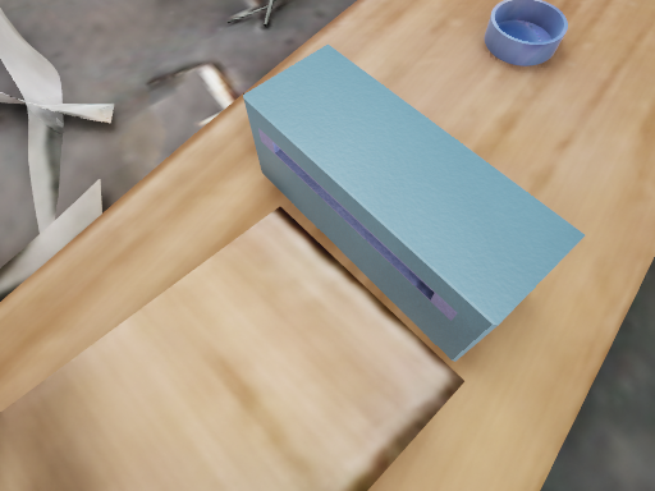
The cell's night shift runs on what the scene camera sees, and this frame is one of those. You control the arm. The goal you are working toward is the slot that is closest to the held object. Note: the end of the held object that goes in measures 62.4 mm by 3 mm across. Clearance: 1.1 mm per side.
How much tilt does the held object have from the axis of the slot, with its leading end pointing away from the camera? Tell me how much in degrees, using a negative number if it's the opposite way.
1
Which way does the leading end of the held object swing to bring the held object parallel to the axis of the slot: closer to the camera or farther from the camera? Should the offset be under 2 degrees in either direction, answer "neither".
neither
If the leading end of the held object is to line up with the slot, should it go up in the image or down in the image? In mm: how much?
up, 16.8 mm
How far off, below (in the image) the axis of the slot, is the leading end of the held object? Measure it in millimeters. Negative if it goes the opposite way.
16.8
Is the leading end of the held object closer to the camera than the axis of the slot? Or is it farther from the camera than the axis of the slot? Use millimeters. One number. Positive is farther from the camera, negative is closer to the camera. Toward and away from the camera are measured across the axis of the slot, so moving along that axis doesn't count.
-10.9
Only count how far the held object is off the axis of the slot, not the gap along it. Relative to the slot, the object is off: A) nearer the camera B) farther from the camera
A
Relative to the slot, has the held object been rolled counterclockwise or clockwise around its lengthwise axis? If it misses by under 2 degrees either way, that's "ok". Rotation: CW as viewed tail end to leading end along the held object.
counterclockwise
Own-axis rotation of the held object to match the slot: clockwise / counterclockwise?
clockwise
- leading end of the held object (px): (361, 285)
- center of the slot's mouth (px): (345, 214)
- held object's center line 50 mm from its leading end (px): (188, 437)
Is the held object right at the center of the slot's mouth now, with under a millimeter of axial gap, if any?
no
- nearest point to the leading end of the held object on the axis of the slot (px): (310, 241)
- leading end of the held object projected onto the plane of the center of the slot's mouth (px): (398, 254)
